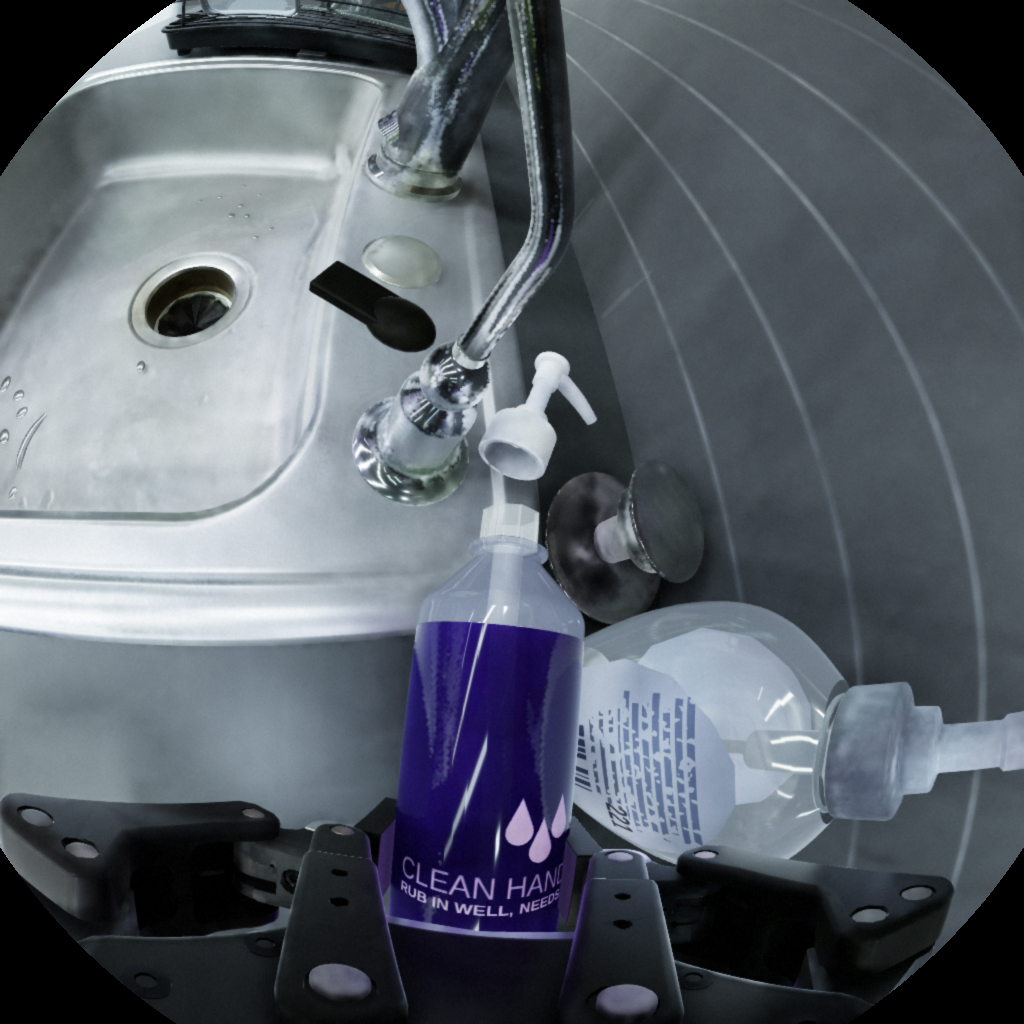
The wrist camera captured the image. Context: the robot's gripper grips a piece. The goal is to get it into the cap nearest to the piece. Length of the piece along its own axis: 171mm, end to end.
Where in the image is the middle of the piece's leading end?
[511, 515]
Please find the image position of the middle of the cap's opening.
[510, 460]
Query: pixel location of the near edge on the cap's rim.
[516, 446]
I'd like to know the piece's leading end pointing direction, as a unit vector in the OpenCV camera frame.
[0.09, -0.90, 0.43]
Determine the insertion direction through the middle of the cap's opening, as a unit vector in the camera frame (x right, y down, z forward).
[0.35, -0.84, 0.41]
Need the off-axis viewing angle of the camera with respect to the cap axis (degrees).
60°
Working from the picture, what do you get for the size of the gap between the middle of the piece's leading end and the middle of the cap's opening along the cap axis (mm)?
20 mm
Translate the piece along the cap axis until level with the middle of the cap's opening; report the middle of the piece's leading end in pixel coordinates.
[532, 465]
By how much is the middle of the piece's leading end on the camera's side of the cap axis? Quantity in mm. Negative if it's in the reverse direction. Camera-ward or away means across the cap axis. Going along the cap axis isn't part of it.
3
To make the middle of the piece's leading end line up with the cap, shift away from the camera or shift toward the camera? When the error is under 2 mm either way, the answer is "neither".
Away
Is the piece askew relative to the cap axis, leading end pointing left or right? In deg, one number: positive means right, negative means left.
-15
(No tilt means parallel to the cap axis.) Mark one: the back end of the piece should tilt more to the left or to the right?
left
